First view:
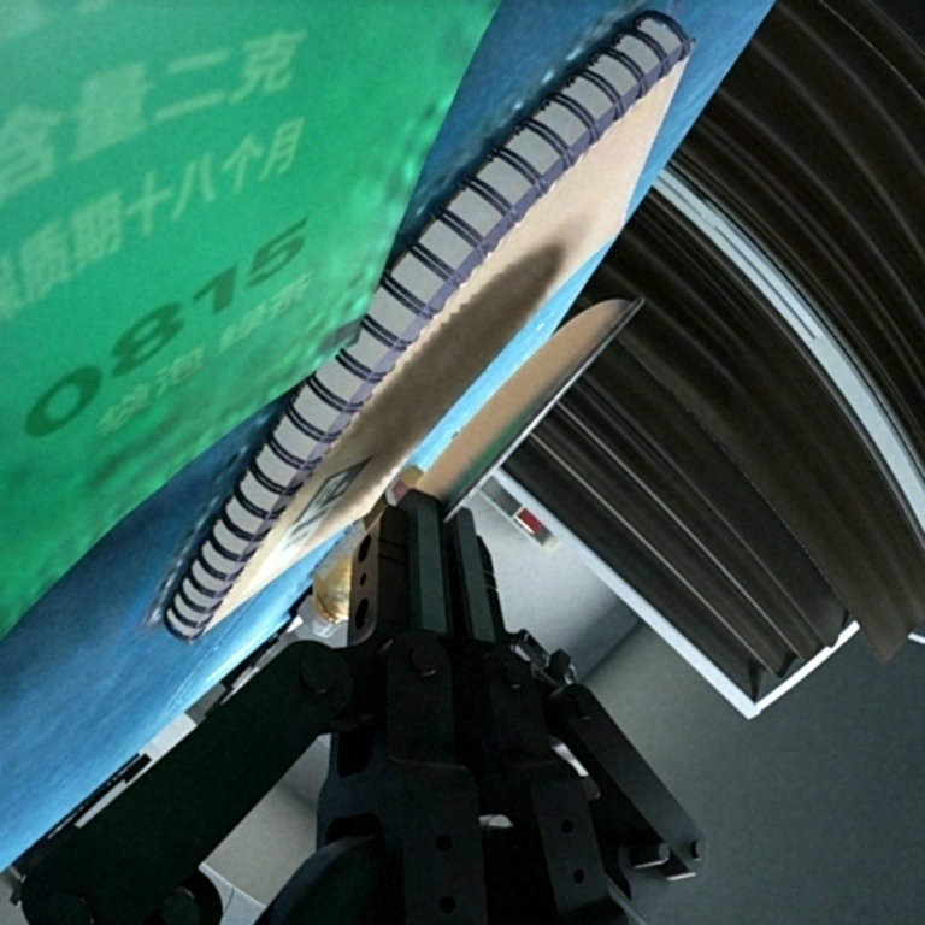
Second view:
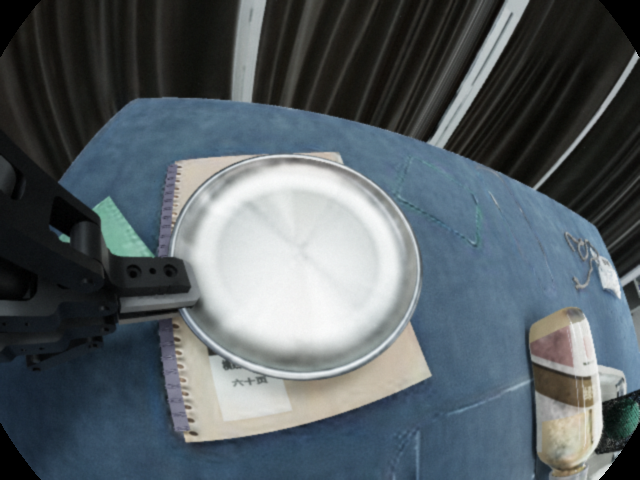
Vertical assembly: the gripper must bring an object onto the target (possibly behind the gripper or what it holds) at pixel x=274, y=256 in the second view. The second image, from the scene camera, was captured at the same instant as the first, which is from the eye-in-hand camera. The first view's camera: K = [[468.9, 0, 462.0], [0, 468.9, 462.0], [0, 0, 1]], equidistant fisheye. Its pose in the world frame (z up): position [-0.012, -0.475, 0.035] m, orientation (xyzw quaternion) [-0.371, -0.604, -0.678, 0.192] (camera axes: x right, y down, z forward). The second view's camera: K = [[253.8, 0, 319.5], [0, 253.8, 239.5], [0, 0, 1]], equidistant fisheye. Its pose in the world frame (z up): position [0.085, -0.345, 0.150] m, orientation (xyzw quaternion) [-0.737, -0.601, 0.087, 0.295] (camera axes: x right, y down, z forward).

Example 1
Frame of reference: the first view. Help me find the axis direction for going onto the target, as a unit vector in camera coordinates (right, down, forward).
[-0.74, -0.68, 0.01]
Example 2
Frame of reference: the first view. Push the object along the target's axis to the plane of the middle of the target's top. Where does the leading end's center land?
(442, 391)
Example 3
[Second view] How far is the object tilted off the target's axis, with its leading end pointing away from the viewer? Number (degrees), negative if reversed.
0.0
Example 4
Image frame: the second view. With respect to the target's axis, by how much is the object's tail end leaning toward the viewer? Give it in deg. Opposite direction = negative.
0.0
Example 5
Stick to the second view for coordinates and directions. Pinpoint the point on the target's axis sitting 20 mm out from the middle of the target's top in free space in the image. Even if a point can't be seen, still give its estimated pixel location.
(277, 238)
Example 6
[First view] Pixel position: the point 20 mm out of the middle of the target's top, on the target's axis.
(496, 413)
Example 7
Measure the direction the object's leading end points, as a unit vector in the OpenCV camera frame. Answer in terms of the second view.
[-0.17, 0.55, 0.82]
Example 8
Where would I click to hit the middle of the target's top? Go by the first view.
(452, 372)
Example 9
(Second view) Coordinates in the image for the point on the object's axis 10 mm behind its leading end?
(302, 241)
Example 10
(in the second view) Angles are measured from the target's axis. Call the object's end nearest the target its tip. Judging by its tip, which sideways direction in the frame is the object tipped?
Right
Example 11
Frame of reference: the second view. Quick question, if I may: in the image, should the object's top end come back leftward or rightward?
It should come back 3.3° rightward.
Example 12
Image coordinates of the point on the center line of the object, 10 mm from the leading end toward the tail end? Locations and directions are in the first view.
(502, 446)
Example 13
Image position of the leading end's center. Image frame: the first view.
(482, 427)
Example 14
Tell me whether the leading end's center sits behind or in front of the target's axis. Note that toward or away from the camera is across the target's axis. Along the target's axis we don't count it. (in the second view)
In front
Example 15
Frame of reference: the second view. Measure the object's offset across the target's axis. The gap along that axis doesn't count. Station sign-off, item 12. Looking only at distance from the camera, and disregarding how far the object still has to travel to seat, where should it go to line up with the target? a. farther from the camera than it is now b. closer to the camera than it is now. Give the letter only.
a
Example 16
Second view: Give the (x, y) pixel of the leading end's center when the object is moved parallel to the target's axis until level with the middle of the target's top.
(295, 266)
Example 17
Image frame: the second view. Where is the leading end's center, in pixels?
(300, 251)
